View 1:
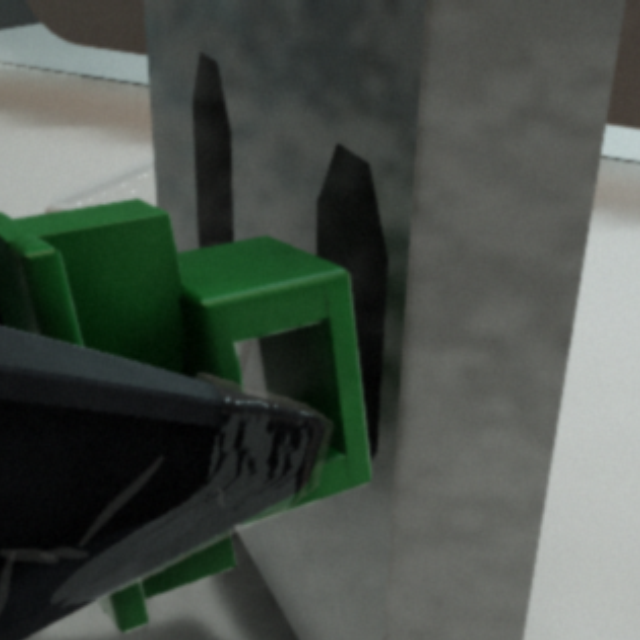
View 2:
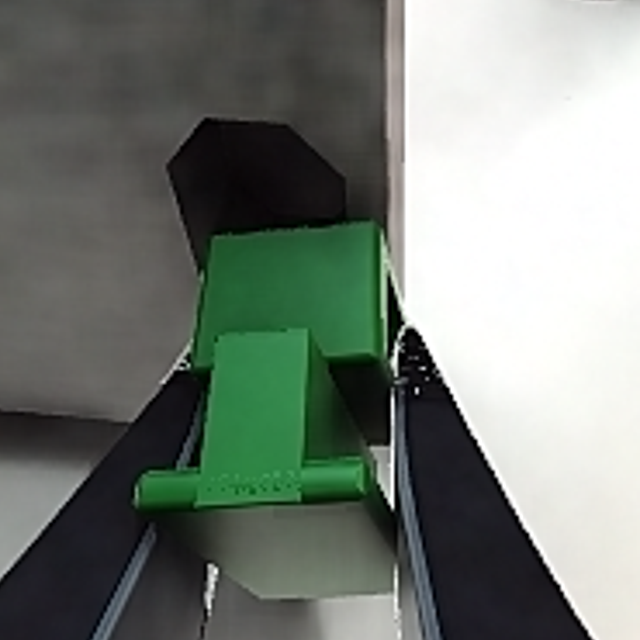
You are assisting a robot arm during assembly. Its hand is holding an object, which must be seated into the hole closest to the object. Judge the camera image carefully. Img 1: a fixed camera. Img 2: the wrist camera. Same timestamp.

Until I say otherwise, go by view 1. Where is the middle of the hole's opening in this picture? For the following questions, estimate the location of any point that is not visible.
(346, 325)

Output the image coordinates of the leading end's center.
(324, 357)

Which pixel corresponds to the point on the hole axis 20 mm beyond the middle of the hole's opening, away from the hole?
(198, 340)

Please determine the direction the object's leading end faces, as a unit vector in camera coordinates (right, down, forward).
[0.82, -0.30, 0.49]

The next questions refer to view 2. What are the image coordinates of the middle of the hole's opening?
(266, 232)

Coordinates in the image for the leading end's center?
(315, 277)

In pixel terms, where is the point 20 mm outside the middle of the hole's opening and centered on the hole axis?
(233, 364)

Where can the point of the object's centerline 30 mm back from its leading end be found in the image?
(303, 519)

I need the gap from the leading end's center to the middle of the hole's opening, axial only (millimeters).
6.3 mm

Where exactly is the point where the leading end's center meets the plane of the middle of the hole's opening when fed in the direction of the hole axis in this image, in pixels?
(322, 238)

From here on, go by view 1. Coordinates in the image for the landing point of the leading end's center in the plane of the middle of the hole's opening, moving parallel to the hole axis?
(370, 351)

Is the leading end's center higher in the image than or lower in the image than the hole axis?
lower

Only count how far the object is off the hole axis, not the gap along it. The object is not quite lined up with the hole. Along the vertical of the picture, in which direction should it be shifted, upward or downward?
Upward

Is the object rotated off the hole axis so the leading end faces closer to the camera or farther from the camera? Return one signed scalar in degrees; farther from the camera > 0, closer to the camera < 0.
+4

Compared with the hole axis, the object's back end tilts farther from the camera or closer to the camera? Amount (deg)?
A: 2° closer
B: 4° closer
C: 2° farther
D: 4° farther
B

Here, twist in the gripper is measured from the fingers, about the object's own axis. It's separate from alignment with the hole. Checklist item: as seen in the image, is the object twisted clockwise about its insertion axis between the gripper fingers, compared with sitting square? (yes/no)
No

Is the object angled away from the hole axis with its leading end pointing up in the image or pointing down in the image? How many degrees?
up, 7°

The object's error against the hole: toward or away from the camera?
Toward

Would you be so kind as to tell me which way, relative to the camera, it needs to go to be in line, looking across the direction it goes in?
Away from the camera

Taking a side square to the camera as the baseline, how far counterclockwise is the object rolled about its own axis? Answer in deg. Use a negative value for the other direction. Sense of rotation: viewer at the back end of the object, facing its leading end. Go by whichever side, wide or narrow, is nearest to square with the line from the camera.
-22
